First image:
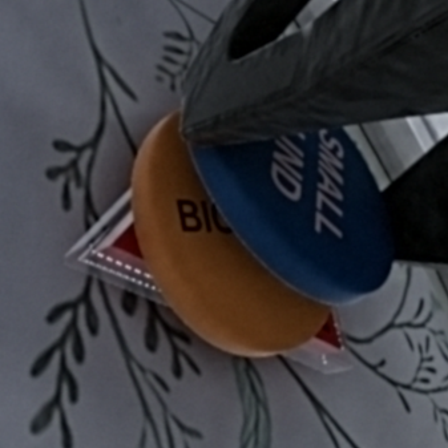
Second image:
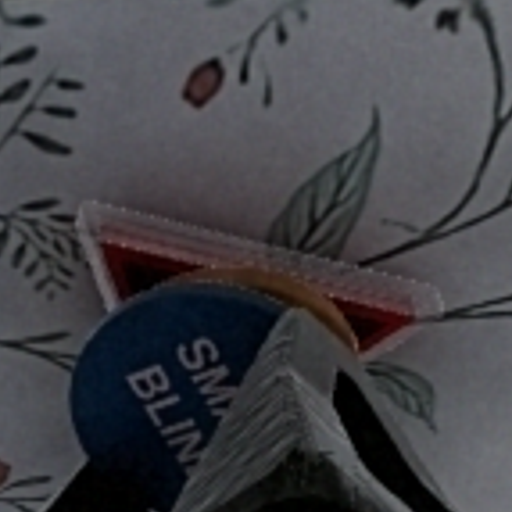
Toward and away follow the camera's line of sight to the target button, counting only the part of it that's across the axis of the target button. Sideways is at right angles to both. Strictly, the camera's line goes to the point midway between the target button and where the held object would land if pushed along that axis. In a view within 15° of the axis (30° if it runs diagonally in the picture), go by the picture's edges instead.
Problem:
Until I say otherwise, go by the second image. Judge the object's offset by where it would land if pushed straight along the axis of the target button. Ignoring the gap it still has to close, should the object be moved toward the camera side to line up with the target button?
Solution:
No
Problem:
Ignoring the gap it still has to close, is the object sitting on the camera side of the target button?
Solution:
Yes
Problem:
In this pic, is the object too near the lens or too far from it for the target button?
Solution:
Too near
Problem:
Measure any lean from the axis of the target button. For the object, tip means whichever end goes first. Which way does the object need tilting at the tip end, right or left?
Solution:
Left
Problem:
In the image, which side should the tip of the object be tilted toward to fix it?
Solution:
Left
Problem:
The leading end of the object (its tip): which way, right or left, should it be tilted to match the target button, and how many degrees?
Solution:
Left, 8°
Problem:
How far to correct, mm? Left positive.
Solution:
-3.7 mm
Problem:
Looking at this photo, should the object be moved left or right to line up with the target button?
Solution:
It should be moved right.
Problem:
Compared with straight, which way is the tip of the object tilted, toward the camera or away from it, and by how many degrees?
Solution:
Away from the camera, 9°
